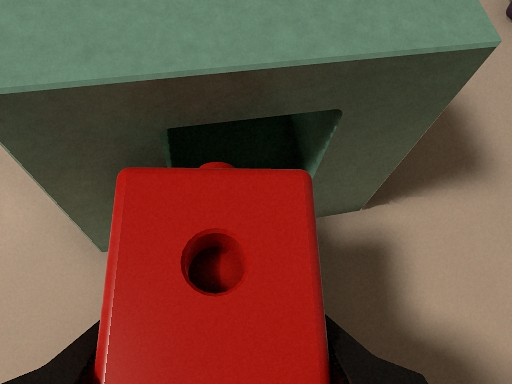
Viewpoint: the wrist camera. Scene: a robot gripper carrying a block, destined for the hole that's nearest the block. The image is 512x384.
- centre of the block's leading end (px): [217, 167]
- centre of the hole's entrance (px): [248, 164]
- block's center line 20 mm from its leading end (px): [216, 254]
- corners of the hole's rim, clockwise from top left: [157, 129], [345, 108], [308, 187], [176, 206]
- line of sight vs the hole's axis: 63°
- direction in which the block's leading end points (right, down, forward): [-0.03, -0.92, 0.40]
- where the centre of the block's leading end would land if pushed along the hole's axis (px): [216, 163]
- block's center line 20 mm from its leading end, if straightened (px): [232, 252]
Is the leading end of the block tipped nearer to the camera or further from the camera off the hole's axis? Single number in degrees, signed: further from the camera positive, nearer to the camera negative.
0
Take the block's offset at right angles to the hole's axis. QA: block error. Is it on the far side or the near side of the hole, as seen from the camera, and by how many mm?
Near side, 3.5 mm
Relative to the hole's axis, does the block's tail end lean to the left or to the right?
left
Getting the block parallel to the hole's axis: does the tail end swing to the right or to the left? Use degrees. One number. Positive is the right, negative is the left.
9
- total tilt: 9°
